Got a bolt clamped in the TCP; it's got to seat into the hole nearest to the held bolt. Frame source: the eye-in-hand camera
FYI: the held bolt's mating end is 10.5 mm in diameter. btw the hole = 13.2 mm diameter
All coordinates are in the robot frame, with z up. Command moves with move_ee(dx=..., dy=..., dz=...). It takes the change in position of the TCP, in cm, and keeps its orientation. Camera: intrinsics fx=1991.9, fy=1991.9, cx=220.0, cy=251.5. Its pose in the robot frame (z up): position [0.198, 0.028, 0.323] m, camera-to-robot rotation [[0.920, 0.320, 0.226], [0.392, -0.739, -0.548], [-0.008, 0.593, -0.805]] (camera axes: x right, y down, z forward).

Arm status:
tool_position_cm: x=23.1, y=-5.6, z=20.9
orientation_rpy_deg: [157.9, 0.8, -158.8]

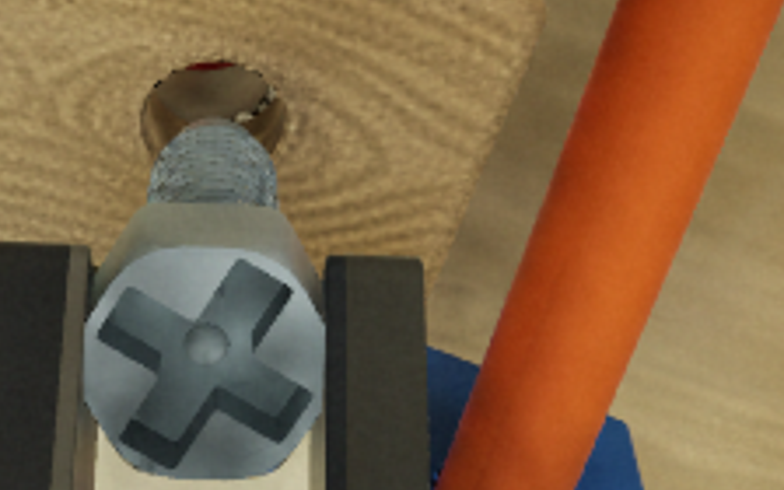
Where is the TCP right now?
x=23.1, y=-5.6, z=20.9
